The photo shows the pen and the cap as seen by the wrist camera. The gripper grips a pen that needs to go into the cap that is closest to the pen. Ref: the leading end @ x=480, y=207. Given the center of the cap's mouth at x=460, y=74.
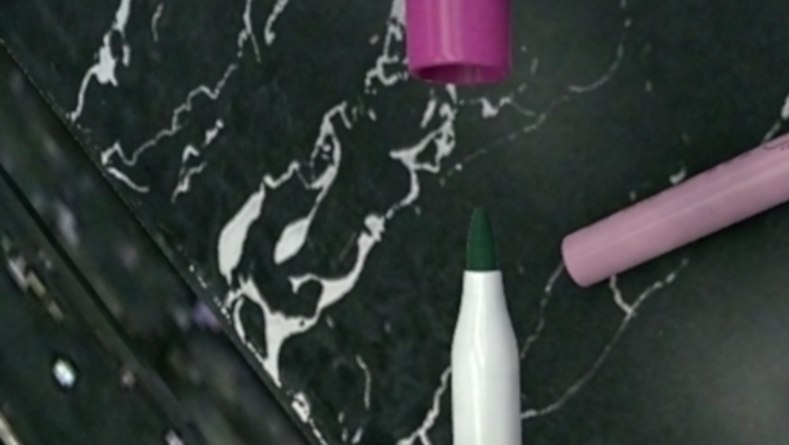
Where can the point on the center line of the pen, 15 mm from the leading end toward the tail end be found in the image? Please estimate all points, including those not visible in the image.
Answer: x=484, y=341
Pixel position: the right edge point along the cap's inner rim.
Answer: x=504, y=74
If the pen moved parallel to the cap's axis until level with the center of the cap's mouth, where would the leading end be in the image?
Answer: x=477, y=82
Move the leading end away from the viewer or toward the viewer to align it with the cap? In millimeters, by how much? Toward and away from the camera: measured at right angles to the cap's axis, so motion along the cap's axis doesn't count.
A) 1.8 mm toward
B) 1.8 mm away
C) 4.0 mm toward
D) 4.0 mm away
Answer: C
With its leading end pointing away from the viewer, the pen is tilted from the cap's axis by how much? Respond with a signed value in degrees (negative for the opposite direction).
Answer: -8.8
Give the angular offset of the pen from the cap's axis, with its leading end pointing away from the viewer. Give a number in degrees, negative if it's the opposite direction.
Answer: -8.8
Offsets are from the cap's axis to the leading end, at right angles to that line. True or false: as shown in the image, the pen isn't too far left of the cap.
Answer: True
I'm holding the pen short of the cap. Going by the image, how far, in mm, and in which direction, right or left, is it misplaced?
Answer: 1.8 mm, right
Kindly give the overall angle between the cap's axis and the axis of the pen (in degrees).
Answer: 8.8
